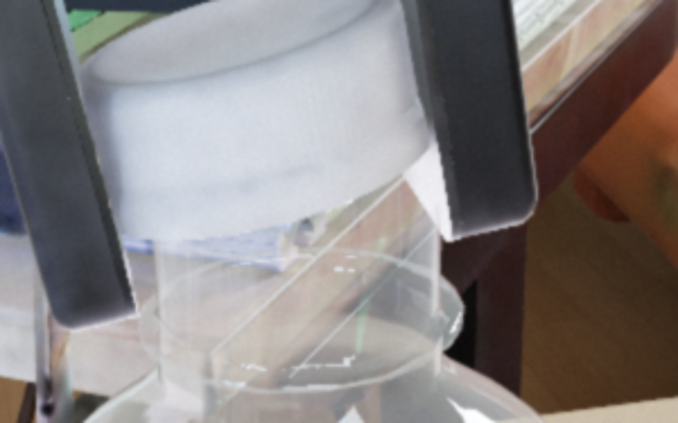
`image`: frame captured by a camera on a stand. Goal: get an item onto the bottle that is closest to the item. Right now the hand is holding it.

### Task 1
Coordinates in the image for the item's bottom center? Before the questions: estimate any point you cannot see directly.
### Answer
(257, 171)
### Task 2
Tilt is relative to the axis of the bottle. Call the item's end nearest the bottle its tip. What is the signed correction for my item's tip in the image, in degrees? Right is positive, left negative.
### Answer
-9°
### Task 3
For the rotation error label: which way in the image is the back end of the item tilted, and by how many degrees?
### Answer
Left, 9°
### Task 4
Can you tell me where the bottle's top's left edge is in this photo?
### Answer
(133, 311)
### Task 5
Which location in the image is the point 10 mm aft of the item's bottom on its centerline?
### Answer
(233, 57)
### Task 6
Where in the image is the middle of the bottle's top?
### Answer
(295, 302)
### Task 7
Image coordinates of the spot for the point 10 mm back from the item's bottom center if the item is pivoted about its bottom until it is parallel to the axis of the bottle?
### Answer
(253, 54)
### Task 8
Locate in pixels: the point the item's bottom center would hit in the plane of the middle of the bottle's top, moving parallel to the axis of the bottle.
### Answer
(262, 305)
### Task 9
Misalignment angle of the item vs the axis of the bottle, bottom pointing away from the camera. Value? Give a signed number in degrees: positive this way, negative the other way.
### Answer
-2
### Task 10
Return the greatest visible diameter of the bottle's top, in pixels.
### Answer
327
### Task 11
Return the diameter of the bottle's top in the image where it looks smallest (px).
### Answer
134
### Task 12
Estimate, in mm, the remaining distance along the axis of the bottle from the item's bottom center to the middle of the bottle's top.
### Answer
12 mm
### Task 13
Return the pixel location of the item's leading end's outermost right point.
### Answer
(434, 130)
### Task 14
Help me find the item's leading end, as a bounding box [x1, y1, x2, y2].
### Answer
[93, 107, 434, 242]
